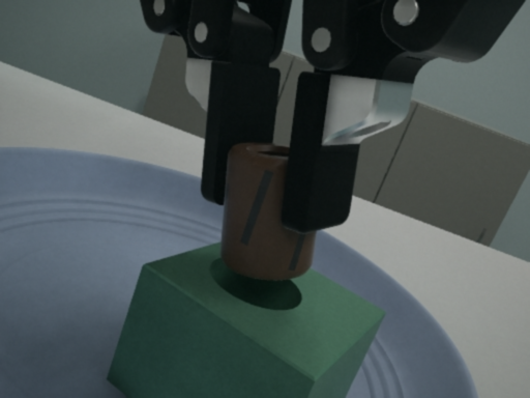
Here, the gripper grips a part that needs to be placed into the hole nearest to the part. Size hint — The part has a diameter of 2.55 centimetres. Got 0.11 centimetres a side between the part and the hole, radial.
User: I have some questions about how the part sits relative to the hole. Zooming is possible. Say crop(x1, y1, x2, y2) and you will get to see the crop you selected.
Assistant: crop(140, 110, 410, 380)
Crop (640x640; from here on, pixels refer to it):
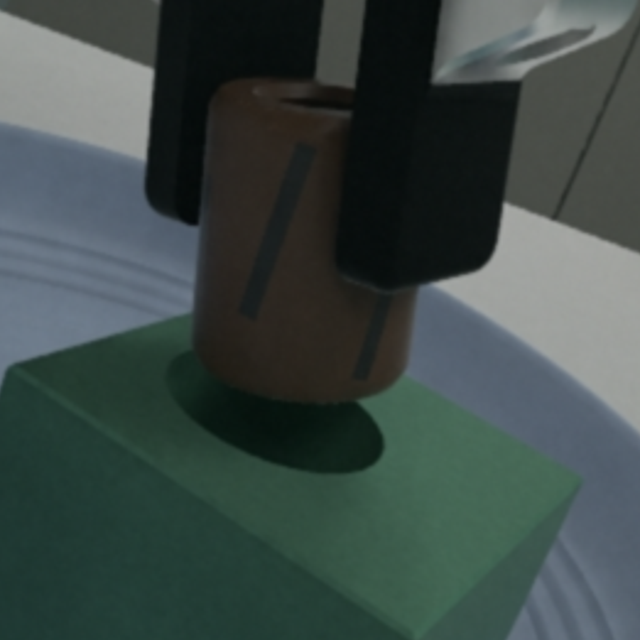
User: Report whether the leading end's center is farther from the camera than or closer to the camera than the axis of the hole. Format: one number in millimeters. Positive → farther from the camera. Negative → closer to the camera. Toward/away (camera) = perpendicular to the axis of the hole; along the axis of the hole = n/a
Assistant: -1
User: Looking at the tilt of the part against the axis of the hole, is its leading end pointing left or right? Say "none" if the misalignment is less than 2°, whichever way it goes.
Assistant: Right
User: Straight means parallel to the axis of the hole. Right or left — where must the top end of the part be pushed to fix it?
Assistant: It must be pushed to the right.
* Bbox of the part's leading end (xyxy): [190, 324, 404, 406]
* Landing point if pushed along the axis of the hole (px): (278, 413)
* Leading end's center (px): (298, 362)
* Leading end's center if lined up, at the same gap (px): (295, 356)
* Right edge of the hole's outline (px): (384, 449)
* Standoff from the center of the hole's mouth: 7 mm
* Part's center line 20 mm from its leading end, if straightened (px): (358, 209)
